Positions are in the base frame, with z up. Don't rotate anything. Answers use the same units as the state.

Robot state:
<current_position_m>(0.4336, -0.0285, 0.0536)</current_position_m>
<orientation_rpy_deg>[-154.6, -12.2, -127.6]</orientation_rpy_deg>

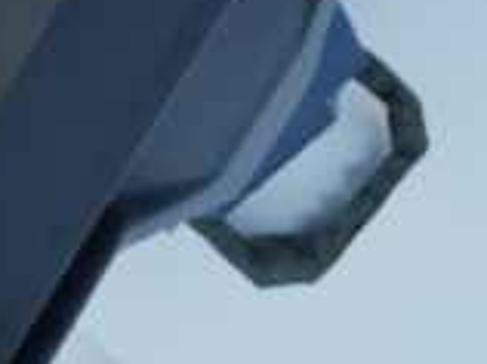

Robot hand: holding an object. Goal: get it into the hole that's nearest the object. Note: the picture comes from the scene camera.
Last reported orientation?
[-154.6, -12.2, -127.6]
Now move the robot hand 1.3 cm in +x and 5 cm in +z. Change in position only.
(0.0130, 0.0000, 0.0500)
